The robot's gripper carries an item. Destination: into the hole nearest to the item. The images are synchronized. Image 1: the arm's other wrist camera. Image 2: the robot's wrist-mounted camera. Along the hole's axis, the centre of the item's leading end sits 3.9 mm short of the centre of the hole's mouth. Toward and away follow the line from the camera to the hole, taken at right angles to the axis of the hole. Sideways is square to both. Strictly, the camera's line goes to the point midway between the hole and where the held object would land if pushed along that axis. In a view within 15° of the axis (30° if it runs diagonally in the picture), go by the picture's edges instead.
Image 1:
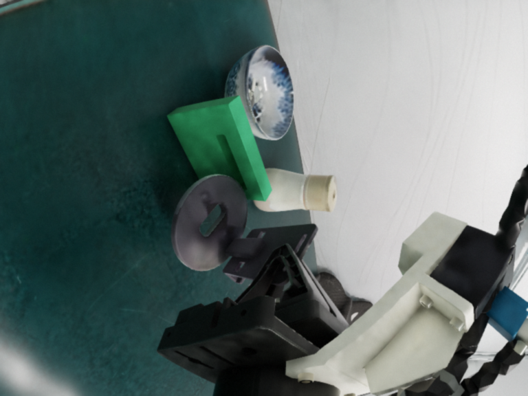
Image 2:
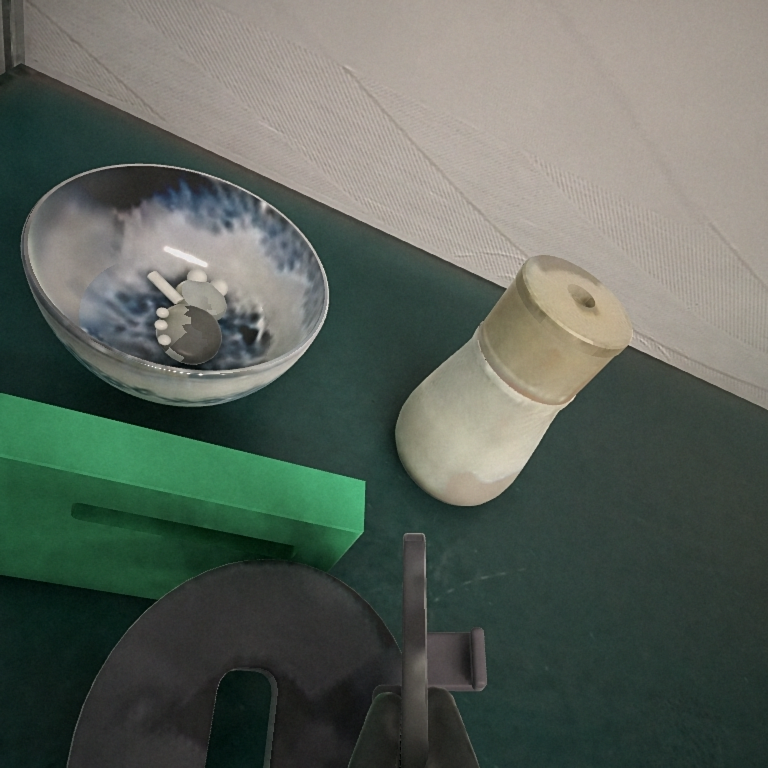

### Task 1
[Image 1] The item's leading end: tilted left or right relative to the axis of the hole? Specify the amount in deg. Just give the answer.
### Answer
Right, 3.5 degrees

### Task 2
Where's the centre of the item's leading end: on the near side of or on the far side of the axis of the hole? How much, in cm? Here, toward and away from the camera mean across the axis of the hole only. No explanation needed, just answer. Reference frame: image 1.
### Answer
Far side, 1.76 cm

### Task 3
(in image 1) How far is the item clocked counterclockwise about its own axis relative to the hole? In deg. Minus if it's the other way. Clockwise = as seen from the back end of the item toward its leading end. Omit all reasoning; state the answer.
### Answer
-1.2

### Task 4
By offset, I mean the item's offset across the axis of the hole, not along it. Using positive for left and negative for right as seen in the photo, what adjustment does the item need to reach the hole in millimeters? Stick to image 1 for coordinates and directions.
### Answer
+21.4 mm

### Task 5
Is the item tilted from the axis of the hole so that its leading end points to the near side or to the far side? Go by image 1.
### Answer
Near side

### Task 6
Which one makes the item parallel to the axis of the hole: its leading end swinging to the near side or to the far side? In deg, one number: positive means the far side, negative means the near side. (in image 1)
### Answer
7.9
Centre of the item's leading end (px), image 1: (241, 190)
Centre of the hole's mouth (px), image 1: (232, 164)
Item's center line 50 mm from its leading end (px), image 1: (209, 229)
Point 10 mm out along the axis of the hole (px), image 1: (226, 170)
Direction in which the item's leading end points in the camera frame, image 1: [0.51, -0.69, 0.51]
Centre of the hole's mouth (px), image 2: (190, 533)
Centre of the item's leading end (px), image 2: (284, 562)
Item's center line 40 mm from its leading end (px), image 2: (266, 721)
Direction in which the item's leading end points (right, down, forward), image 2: [0.02, -0.84, 0.55]
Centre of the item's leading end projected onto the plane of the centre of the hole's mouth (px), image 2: (286, 549)
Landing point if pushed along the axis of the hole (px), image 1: (243, 187)

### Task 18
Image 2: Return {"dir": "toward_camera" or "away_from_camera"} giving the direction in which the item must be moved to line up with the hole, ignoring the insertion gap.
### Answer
{"dir": "toward_camera"}
